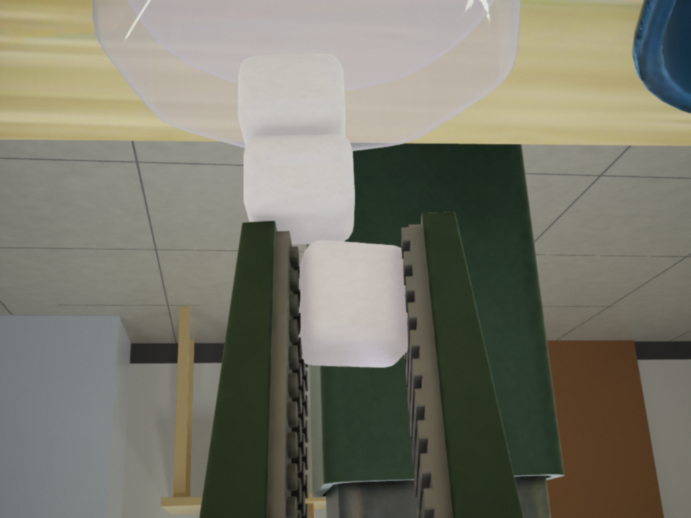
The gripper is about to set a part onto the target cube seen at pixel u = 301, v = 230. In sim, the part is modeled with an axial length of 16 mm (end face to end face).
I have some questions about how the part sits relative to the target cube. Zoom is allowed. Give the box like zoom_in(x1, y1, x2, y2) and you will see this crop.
zoom_in(210, 100, 530, 420)
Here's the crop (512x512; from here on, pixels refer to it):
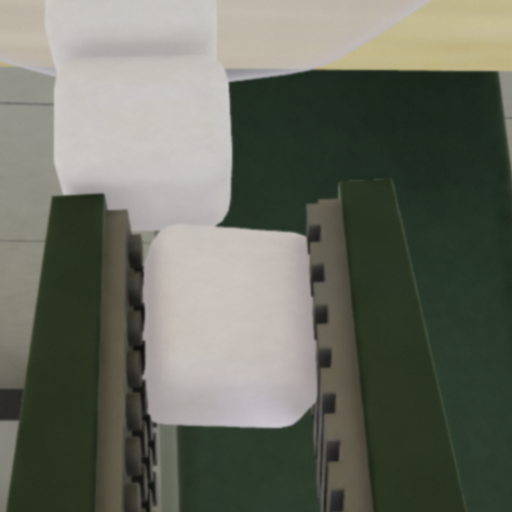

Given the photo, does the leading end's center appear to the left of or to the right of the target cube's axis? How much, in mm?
7.4 mm right

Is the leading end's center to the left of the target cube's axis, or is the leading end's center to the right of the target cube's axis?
right

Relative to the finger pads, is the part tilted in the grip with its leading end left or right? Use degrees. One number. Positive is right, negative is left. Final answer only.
0

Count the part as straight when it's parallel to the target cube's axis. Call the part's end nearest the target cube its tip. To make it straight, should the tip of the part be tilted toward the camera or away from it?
The tip should be tilted 7° toward the camera.

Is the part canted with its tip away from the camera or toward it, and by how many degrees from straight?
Tip away from the camera, 7°

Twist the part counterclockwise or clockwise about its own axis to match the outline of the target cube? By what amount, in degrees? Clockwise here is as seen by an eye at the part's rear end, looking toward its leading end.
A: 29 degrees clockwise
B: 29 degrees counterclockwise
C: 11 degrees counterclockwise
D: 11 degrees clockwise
C

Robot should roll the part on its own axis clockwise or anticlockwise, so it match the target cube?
anticlockwise

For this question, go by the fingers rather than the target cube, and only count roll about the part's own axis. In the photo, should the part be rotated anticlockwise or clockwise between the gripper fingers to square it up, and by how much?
It should be rotated 14° anticlockwise between the fingers.

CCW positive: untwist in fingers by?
+14°

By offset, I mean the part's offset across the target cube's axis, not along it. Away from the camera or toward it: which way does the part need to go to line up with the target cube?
toward

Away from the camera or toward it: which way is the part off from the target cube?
away

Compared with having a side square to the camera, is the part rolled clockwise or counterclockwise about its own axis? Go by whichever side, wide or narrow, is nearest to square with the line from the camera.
clockwise

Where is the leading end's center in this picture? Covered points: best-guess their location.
[226, 249]

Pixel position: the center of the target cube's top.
[146, 208]

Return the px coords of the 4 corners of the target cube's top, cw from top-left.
[59, 178], [228, 173], [224, 234], [74, 239]

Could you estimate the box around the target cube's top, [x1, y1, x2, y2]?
[59, 173, 228, 239]

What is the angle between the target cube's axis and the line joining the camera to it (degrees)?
68

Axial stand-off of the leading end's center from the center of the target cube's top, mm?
3.4 mm

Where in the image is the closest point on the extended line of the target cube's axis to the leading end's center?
[147, 242]

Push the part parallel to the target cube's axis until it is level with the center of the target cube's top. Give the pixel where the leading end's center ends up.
[225, 216]
